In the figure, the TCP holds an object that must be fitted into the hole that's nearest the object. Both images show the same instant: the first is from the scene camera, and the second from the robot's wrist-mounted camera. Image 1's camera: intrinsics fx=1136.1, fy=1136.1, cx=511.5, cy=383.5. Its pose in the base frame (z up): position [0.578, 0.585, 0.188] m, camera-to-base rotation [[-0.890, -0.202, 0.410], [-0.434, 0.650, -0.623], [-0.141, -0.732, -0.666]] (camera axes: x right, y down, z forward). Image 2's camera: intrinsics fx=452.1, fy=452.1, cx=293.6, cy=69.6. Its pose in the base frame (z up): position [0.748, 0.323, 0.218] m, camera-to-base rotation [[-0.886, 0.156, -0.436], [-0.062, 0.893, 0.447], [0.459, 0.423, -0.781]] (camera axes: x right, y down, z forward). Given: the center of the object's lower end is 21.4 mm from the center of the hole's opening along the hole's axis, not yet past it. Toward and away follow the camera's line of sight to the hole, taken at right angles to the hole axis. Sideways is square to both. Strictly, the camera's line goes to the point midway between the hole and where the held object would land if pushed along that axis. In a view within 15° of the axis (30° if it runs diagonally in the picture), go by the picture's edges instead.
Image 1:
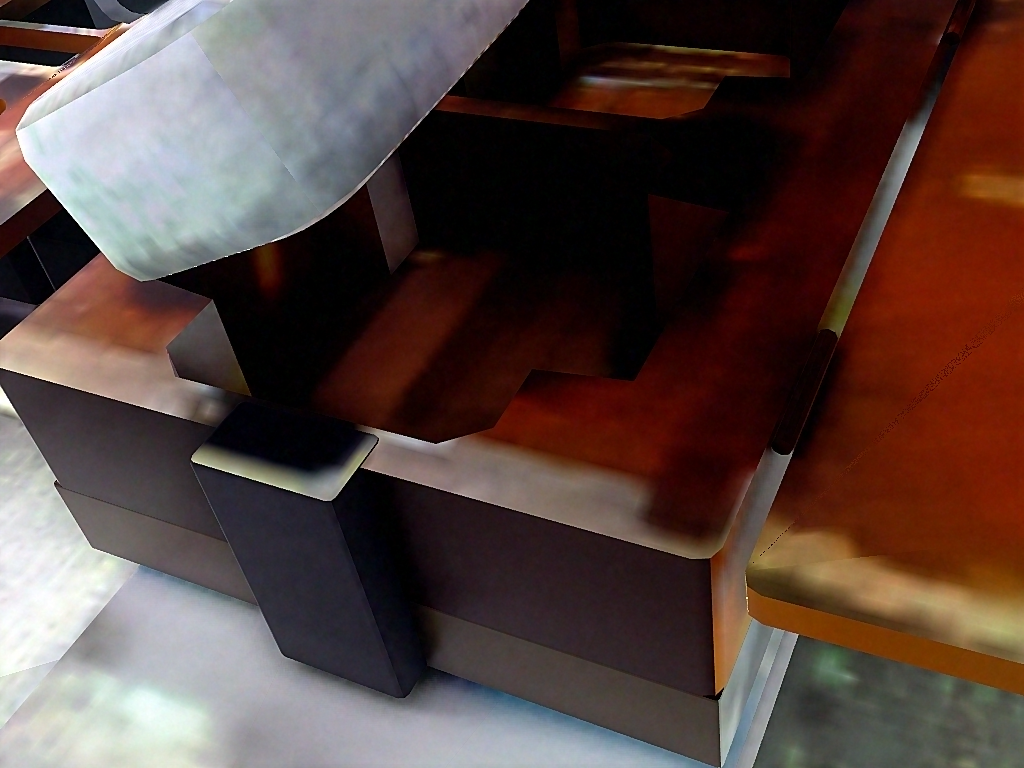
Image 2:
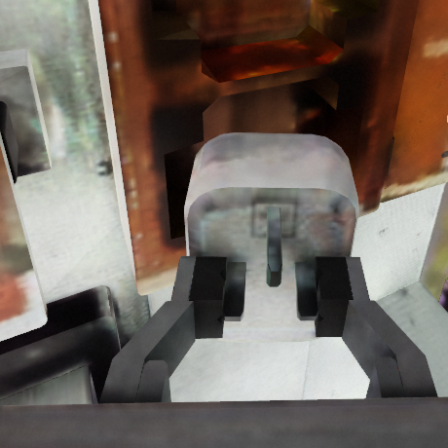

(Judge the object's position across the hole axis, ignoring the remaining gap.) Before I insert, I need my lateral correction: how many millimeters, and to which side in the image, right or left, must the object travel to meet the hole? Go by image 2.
10.2 mm, right

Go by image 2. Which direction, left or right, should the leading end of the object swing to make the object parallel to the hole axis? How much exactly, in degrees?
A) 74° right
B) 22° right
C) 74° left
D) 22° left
D

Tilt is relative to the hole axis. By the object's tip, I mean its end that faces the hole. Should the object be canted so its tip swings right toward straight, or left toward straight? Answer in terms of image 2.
Left

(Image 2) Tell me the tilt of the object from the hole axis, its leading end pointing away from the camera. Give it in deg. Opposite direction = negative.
11

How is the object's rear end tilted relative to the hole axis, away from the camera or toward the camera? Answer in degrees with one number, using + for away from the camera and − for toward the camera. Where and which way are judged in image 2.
-11
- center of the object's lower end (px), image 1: [349, 131]
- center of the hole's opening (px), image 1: [433, 244]
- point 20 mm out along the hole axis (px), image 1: [410, 143]
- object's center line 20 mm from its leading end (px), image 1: [276, 24]
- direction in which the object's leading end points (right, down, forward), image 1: [0.50, 0.74, 0.45]
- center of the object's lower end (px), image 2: [269, 210]
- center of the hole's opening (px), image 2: [272, 169]
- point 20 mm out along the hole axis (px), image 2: [292, 198]
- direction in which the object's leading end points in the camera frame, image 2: [-0.05, -0.47, 0.88]
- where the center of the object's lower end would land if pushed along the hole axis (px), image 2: [248, 177]
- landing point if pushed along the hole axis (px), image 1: [377, 237]
